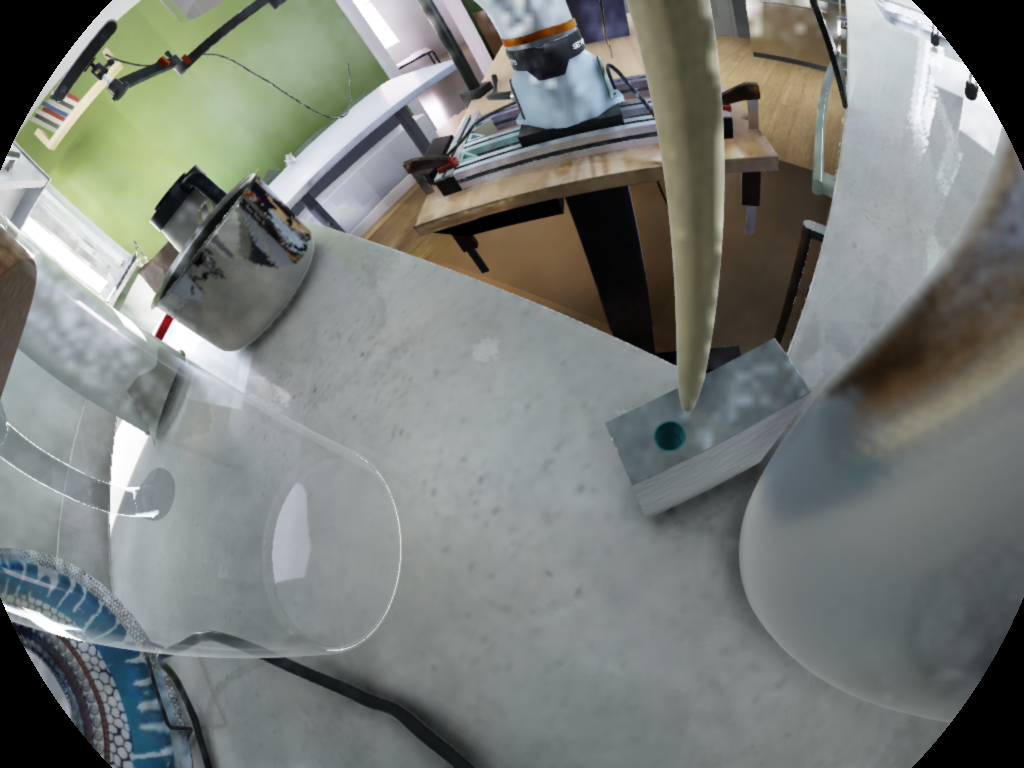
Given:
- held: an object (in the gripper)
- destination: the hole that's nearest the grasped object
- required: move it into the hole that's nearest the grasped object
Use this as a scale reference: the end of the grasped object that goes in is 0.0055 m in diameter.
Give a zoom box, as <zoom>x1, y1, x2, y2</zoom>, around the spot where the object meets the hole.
<zoom>620, 360, 750, 490</zoom>
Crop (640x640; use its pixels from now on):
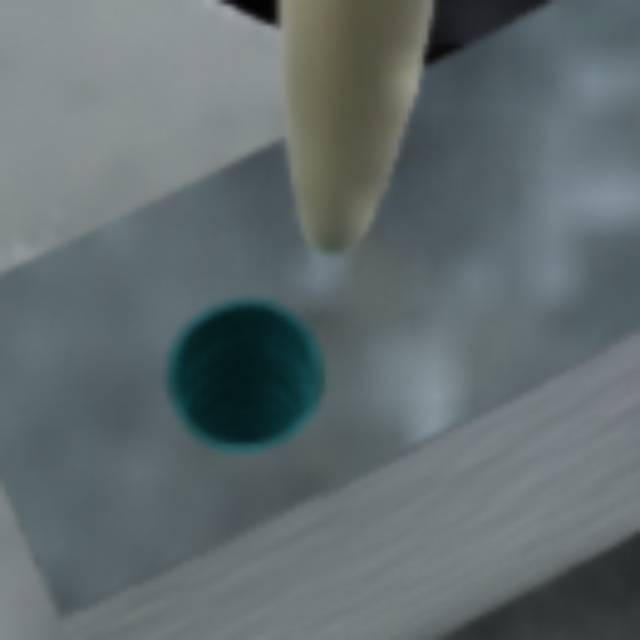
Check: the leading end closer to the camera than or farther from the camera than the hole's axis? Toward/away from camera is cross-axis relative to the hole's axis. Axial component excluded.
Farther
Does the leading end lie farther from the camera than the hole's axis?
Yes
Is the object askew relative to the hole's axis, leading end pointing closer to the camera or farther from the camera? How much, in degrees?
1° farther
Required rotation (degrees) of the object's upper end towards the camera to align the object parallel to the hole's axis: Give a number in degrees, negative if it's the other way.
-1
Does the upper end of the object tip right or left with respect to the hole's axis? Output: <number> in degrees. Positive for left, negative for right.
-1
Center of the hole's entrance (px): (245, 374)
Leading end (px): (331, 235)
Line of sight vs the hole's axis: 19°
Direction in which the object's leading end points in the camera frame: [0.36, 0.43, 0.83]
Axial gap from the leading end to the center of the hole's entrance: 3.0 mm
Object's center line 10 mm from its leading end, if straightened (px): (338, 134)
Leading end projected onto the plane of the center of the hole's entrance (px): (329, 261)
